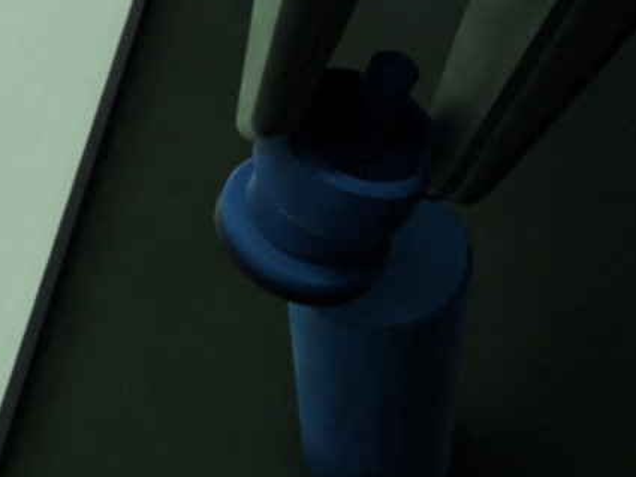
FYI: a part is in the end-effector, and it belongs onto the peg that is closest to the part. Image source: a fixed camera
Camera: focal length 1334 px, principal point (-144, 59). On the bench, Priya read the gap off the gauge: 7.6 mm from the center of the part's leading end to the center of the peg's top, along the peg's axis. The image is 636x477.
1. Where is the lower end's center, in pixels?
(296, 238)
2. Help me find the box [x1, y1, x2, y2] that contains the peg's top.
[283, 173, 473, 330]
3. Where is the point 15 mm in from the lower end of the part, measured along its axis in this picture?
(360, 126)
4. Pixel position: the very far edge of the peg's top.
(370, 172)
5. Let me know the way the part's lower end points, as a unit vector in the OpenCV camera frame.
[-0.09, 0.68, 0.73]
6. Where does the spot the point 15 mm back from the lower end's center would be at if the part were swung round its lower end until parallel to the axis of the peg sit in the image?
(287, 144)
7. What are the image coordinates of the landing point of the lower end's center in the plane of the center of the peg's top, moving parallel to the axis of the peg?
(299, 279)
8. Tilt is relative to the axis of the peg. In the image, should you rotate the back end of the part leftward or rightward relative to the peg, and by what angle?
Leftward, 21.0°
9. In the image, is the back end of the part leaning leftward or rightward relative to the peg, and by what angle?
Rightward, 21.0°
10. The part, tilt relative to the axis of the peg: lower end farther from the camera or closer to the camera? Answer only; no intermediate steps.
closer
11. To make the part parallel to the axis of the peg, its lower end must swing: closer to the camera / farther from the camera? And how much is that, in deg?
9.1° farther
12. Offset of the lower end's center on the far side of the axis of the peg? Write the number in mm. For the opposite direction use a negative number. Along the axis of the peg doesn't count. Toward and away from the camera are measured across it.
-3
